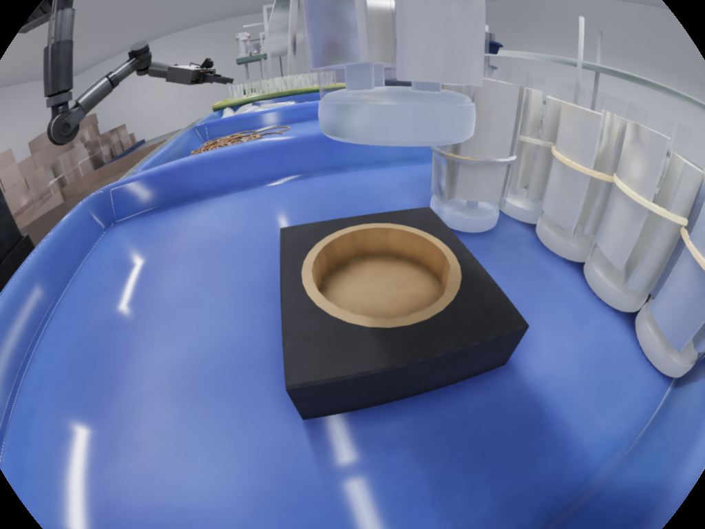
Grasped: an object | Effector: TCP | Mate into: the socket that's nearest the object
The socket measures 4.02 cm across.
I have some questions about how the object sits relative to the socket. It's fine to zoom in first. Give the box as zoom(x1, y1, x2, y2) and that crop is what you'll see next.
zoom(170, 0, 600, 430)
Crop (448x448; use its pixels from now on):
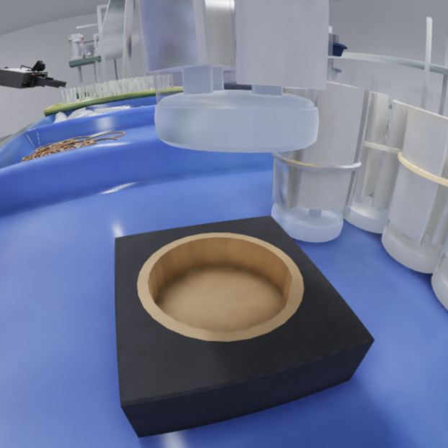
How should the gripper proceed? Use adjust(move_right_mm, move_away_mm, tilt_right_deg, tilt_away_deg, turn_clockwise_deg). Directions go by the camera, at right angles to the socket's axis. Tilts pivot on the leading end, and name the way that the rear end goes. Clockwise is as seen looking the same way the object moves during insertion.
adjust(-3.4, -5.8, 1, -1, 0)
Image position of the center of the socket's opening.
[220, 275]
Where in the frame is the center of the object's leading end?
[236, 135]
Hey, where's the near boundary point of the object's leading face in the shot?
[239, 154]
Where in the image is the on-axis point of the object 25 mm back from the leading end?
[234, 29]
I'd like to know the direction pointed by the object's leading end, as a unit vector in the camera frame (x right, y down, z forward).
[0.06, 0.79, 0.62]
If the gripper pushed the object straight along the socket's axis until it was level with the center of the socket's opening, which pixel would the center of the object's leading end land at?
[233, 263]
